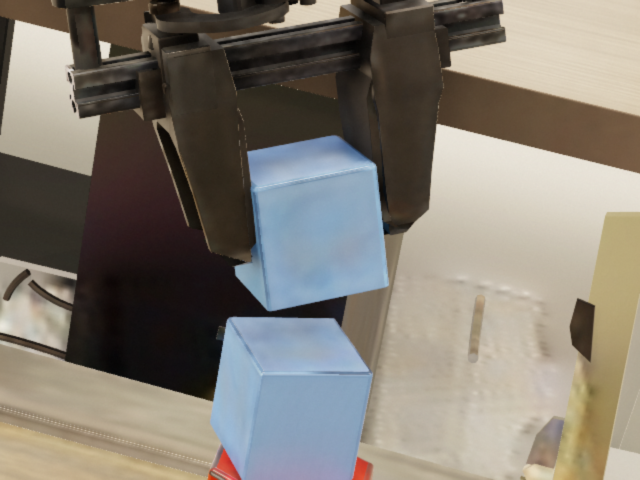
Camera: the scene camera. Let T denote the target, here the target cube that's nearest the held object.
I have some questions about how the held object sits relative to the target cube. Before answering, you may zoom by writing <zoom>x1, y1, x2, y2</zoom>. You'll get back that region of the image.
<zoom>140, 110, 480, 450</zoom>
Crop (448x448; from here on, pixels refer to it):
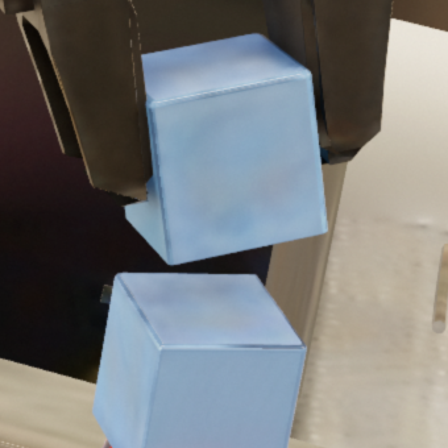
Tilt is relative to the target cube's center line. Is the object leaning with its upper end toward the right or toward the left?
Its upper end is leaning toward the left.
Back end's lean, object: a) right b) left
b
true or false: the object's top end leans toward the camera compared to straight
false
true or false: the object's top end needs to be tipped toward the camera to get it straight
true
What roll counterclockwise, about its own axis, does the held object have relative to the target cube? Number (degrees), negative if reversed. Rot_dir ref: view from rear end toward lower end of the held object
-1
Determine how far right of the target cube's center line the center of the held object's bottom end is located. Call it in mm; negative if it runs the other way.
-0.1
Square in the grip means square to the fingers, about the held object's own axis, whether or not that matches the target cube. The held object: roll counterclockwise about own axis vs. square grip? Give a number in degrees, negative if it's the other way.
1
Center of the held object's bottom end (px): (225, 224)
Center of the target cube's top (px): (210, 308)
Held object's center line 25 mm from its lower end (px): (209, 90)
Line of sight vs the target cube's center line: 65 degrees
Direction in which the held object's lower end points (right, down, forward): [0.11, 0.94, 0.32]
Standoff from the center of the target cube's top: 16.3 mm
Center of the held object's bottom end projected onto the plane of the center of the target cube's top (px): (210, 307)
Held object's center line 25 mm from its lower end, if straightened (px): (249, 94)
